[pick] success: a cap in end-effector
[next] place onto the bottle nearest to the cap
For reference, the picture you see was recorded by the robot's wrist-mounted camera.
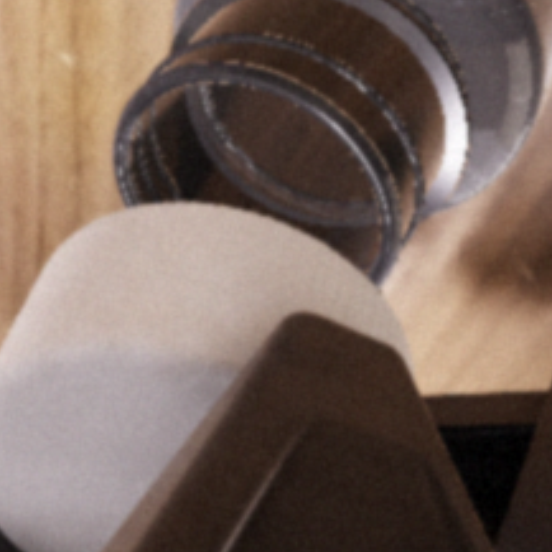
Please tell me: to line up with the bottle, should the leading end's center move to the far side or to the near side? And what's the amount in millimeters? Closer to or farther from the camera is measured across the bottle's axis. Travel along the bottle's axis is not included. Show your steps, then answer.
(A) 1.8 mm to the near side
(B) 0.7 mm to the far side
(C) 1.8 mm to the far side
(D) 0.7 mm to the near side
Leading end at (215, 358), bottle at (245, 204)
Gap along the axis ≈ 17.8 mm
Pushed straight on, it lands at (286, 246)
Its miss has a component of 11.8 px to the far side
Scale that way ≈ 6.6 px/mm
Offset = 11.8 / 6.6 = 1.8 mm
Final answer: A
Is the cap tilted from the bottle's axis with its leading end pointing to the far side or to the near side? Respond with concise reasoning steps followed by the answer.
If it were straight, the cap would be seen about 53° from end-on
It's seen about 46° from end-on
Its back end leans 53 - 46 = 7° to the near side, so its leading end points to the far side
Final answer: far side
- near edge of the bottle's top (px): (311, 98)
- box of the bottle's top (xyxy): [109, 66, 399, 323]
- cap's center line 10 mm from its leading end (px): (189, 434)
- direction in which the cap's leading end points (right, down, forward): [0.30, -0.60, 0.74]
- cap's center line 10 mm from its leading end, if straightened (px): (167, 432)
